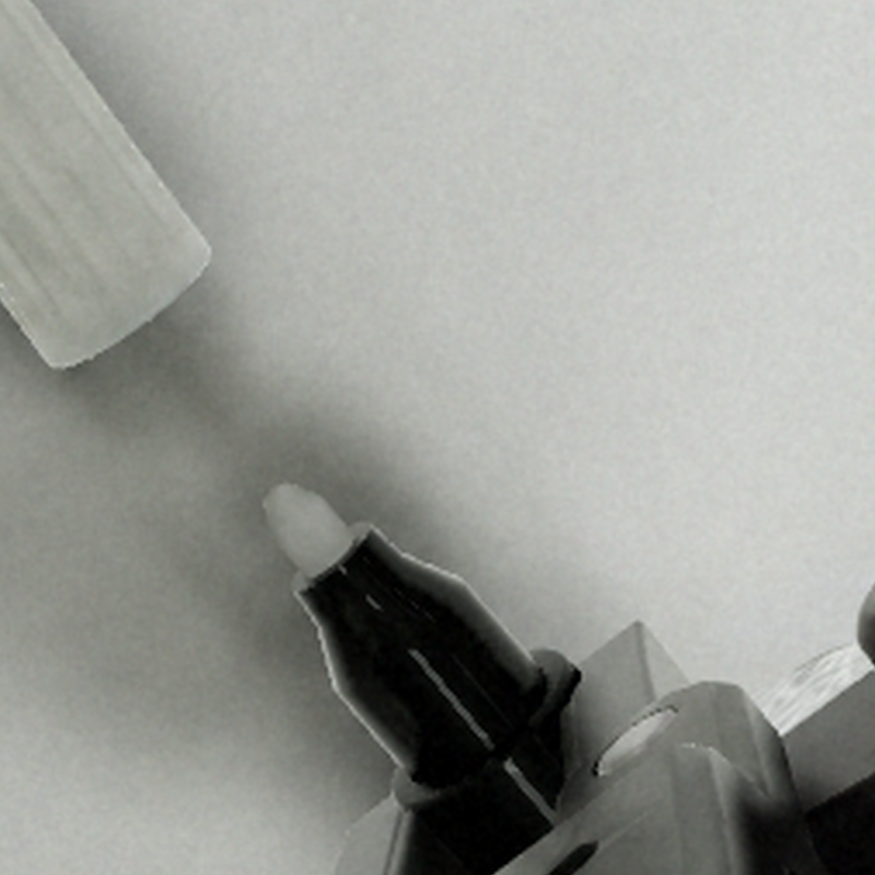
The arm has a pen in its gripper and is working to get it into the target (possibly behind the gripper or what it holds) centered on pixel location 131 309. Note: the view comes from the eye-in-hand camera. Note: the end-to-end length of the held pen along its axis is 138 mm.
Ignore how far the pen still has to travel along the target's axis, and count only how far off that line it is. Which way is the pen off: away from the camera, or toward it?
toward
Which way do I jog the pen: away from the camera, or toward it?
away
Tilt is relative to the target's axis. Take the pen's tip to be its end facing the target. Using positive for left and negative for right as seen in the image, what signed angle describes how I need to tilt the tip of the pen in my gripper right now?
-5°
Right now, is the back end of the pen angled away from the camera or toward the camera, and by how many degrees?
Toward the camera, 3 degrees
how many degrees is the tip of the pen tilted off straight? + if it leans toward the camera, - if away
-3°
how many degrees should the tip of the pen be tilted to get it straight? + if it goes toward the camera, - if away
+3°
